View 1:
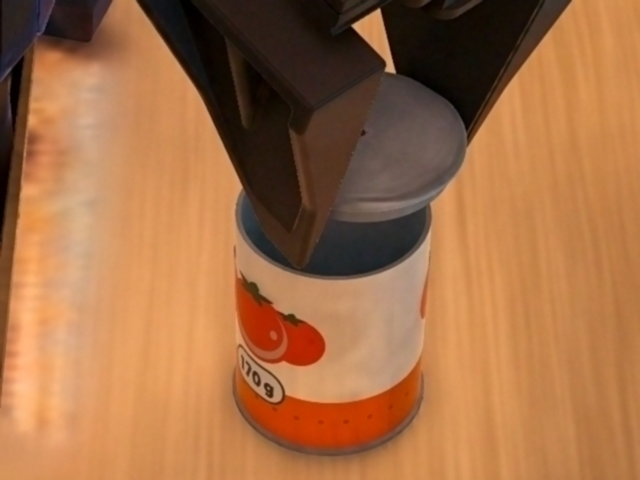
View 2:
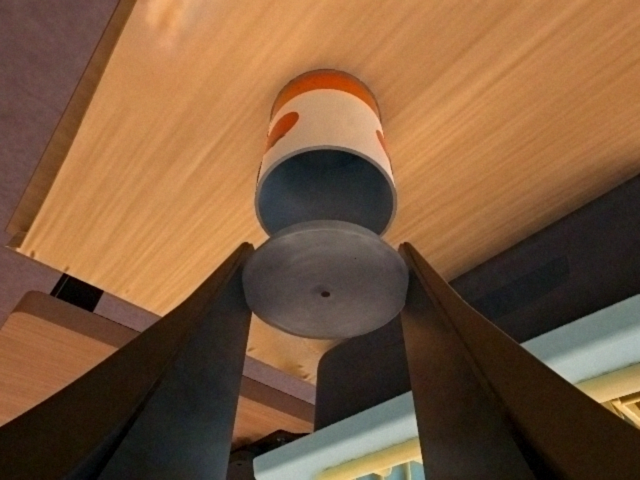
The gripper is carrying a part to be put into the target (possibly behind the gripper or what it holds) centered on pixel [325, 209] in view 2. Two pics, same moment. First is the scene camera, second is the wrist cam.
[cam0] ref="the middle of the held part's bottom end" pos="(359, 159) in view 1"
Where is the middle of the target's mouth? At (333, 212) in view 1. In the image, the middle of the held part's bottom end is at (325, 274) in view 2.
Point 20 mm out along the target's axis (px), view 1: (335, 144)
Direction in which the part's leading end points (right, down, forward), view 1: [-0.01, 0.73, 0.68]
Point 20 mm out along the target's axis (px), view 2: (325, 254)
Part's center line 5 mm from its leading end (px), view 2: (325, 287)
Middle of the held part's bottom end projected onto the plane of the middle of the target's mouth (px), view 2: (325, 227)
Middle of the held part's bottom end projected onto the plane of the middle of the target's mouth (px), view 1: (356, 229)
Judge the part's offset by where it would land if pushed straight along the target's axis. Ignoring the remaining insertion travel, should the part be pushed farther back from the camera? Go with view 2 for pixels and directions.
No.
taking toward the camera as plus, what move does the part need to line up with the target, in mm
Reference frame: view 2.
+7.5 mm
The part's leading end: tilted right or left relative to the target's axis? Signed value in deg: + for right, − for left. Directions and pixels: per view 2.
0
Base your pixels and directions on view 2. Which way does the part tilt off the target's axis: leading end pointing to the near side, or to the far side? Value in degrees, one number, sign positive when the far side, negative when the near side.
0
